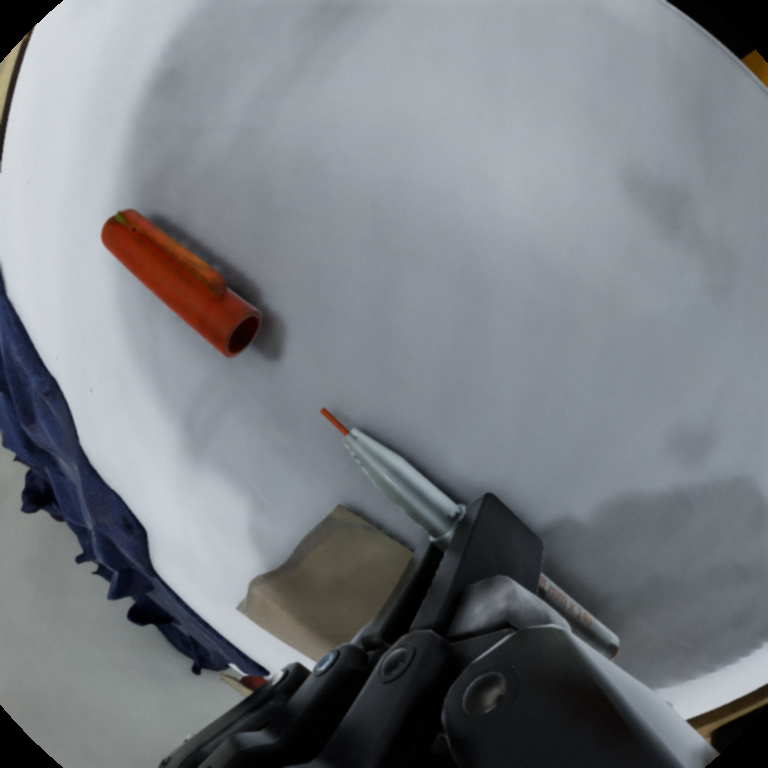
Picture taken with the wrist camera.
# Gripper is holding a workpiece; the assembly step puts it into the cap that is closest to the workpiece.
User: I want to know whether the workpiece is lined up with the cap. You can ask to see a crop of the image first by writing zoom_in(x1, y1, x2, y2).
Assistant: zoom_in(190, 260, 460, 530)
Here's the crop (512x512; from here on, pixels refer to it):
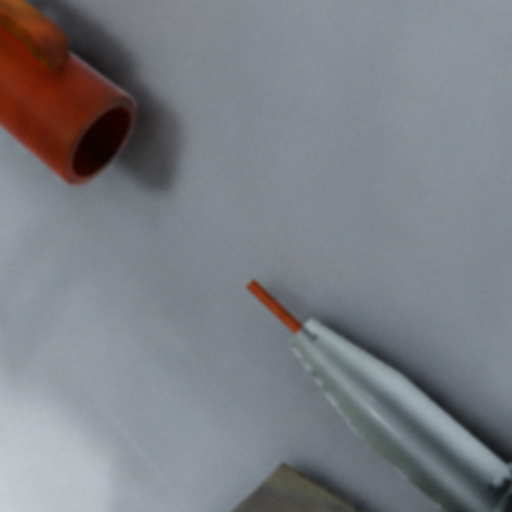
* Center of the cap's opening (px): (101, 142)
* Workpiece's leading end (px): (250, 283)
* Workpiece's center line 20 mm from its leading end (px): (375, 400)
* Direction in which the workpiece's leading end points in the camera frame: [-0.73, -0.67, 0.07]
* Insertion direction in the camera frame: [-0.81, -0.58, 0.05]
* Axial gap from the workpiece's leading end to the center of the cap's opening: 23 mm
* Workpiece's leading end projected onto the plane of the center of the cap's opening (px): (108, 174)
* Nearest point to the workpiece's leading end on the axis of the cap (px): (255, 259)
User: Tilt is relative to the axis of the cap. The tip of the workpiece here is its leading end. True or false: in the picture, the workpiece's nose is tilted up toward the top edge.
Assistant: True
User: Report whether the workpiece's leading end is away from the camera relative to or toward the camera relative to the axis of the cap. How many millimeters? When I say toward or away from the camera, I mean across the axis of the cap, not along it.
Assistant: Away, 7 mm
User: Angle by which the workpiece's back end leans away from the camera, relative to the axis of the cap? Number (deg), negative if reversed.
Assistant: 0
